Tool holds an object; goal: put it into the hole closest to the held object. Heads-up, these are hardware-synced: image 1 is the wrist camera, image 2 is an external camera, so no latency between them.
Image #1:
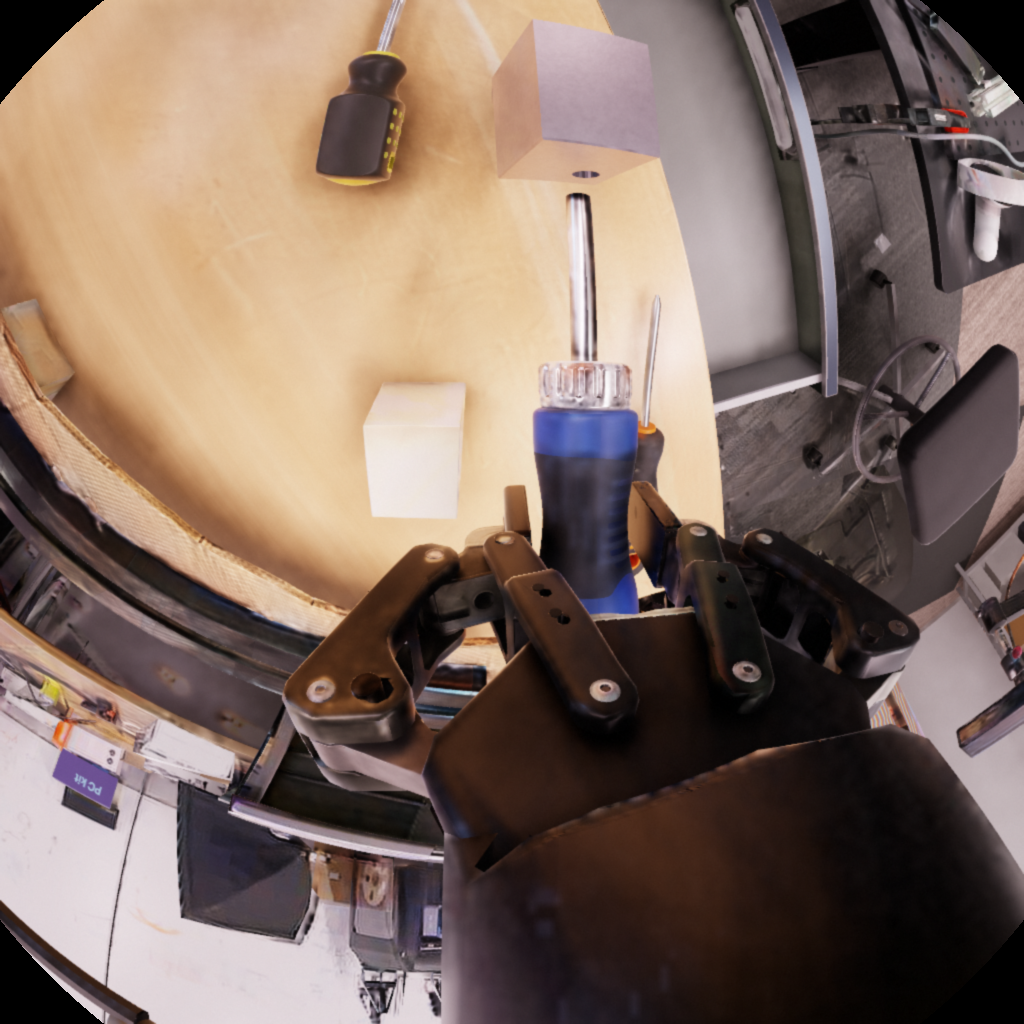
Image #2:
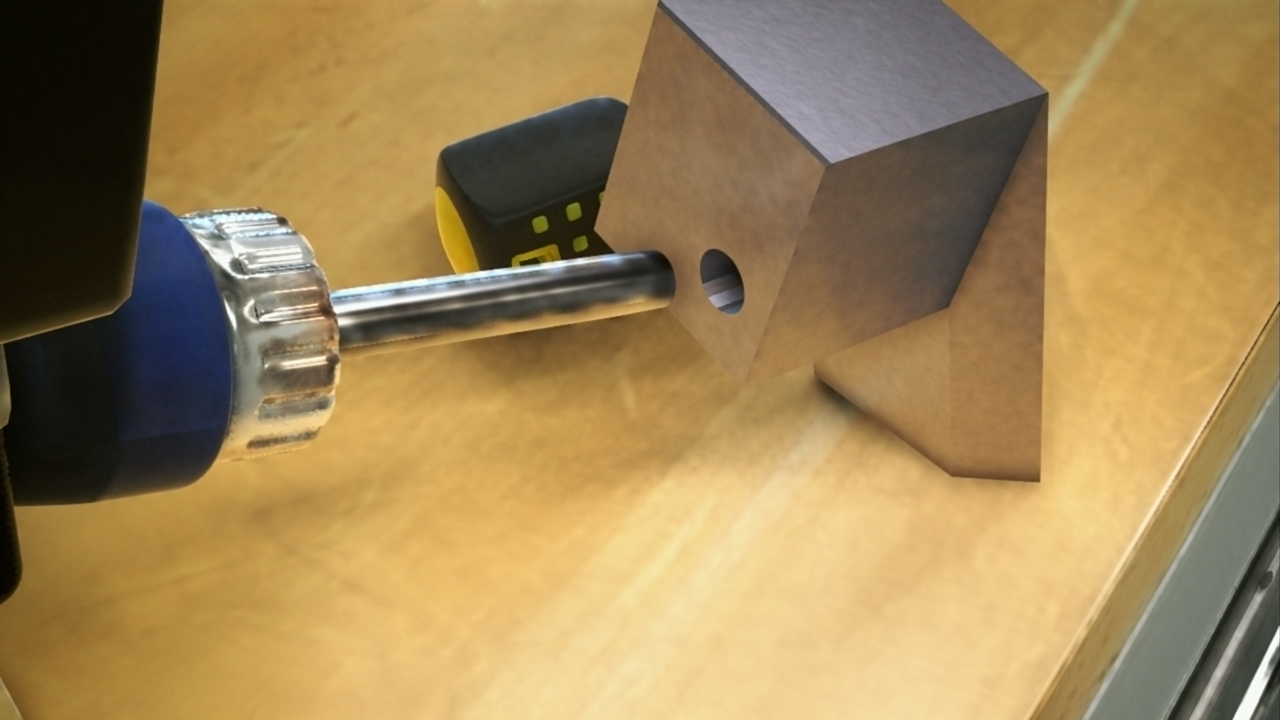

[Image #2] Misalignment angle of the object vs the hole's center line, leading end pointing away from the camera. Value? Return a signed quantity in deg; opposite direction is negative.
+5

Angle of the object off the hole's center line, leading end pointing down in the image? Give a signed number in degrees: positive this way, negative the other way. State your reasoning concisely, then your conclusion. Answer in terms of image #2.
Leading end at (657, 278)
50 mm back along its center line: (332, 319)
If it were straight, that would be at (335, 391)
The difference has a component of 68.3 px up in the image
At about 8.43 px/mm, that's 68.3 / 8.43 = 8.1 mm
Its rear end leans asin(8.1 / 50) = 9° that way, so its leading end points down in the image
Answer: +9

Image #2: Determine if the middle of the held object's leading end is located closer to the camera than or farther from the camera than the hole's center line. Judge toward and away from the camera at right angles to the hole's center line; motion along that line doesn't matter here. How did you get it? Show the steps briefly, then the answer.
Image #2: leading end at (657, 278), hole at (722, 281)
Image #1: leading end at (578, 197), hole at (585, 174)
Let g be the gap along the axis, d the offset away from image #2's camera, and s the offset downward in image #2
s ≈ -3.3 mm
In image #2 it looks 8.0 mm out along the axis: 0.8 g + 0.6 d = 8.0
In image #1 it looks -3.0 mm across the axis (right is positive): -0.9 d + 0.43 s = -3.0
Solving: g = 8.7 mm, d = 1.8 mm
Answer: farther

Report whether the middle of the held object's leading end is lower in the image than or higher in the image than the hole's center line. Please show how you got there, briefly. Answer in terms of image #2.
Leading end at (657, 278), hole at (722, 281)
Gap along the axis ≈ 8.8 mm
Pushed straight in, it lands at (706, 261)
Its miss has a component of 24.0 px up in the image
Scale that way ≈ 7.35 px/mm
Offset = 24.0 / 7.35 = 3.3 mm
Answer: higher
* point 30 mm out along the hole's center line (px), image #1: (590, 258)
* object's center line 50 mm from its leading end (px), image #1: (583, 342)
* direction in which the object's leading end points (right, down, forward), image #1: [-0.02, -0.96, -0.27]
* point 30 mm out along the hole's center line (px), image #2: (544, 345)
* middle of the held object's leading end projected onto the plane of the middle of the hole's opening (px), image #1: (576, 172)
